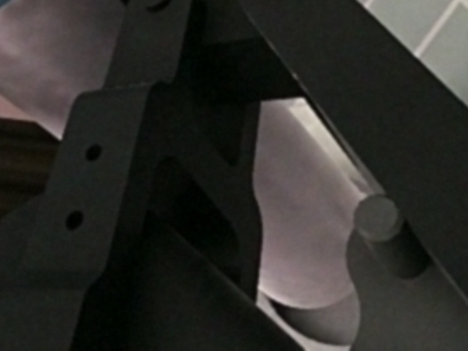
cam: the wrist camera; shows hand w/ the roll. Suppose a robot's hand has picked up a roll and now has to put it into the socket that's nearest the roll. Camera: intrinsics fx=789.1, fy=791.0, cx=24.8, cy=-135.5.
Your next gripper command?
Tilt the roll's tail end 7° right, pivoting on its leading end. Shift the roll 4.2 mm right and 4.1 mm down in the image. Then push it straight in.
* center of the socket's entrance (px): (330, 259)
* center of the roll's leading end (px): (303, 232)
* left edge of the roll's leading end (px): (239, 246)
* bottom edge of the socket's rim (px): (352, 345)
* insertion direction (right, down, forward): [0.45, 0.63, 0.64]
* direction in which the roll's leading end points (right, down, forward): [0.56, 0.60, 0.58]
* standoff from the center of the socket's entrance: 16.3 mm
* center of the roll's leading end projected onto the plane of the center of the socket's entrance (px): (314, 248)
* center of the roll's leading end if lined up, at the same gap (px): (320, 243)
